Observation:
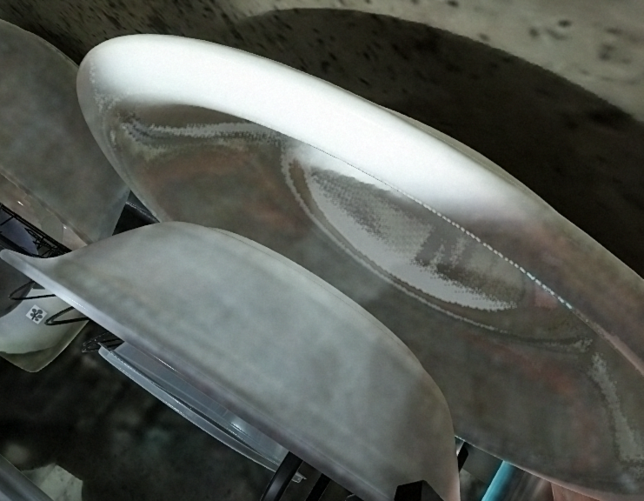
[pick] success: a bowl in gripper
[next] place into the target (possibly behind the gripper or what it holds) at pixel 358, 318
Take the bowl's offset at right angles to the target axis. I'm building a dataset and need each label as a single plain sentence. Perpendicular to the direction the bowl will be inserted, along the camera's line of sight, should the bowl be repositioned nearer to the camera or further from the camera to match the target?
It should be repositioned nearer to the camera.

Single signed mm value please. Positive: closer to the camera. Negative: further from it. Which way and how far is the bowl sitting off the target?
-19.6

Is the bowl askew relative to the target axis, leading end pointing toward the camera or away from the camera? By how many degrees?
0 degrees
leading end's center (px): [308, 307]
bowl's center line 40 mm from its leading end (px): [245, 404]
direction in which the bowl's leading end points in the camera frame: [0.54, -0.80, 0.27]
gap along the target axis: 2.2 mm
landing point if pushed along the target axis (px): [311, 302]
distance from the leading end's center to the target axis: 25.5 mm
